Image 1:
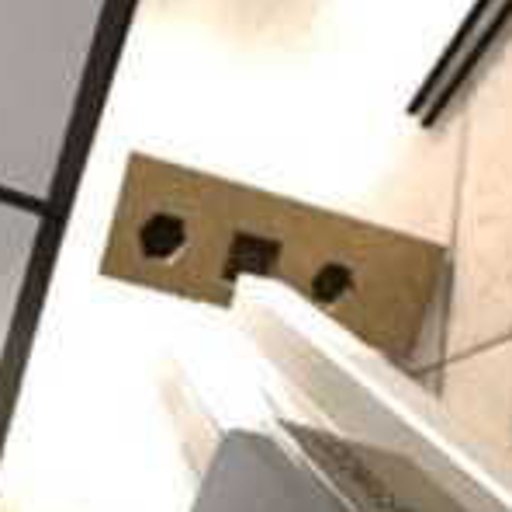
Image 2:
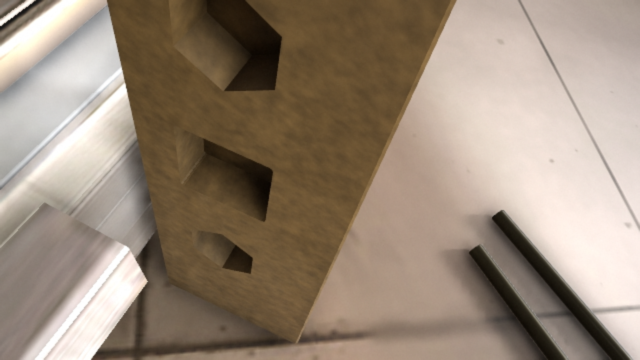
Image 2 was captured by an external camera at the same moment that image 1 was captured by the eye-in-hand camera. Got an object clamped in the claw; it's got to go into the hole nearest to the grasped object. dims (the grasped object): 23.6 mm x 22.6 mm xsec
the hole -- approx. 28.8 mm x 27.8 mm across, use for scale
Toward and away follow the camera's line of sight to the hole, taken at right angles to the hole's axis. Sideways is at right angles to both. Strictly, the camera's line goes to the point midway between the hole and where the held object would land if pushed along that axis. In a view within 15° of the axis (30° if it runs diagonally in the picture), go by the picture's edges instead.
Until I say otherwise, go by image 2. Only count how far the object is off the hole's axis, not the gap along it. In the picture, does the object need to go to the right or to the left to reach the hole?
It needs to go to the right.
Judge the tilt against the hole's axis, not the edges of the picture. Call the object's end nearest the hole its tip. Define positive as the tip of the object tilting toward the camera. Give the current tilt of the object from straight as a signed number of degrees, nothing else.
5
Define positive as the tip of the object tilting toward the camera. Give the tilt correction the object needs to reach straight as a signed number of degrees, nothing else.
-5
